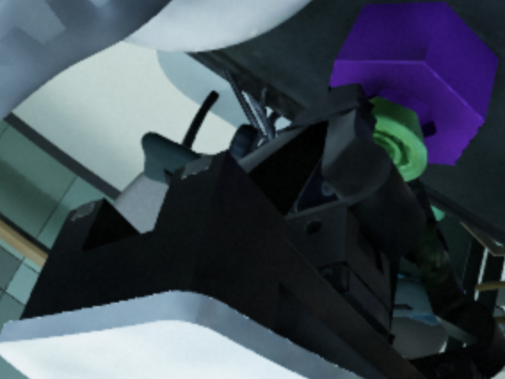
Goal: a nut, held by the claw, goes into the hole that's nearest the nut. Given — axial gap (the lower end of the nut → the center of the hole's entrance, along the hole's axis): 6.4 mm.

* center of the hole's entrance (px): [398, 117]
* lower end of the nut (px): [388, 124]
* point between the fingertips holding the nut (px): [369, 133]
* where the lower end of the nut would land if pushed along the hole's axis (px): [393, 110]
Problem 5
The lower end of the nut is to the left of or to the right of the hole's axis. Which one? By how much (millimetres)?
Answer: 2 mm left
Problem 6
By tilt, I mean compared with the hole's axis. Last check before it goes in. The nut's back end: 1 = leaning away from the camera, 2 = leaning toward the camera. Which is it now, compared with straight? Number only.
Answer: 2
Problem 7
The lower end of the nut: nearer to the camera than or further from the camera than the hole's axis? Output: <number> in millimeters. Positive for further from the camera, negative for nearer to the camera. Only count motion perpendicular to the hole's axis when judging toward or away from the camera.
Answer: -3
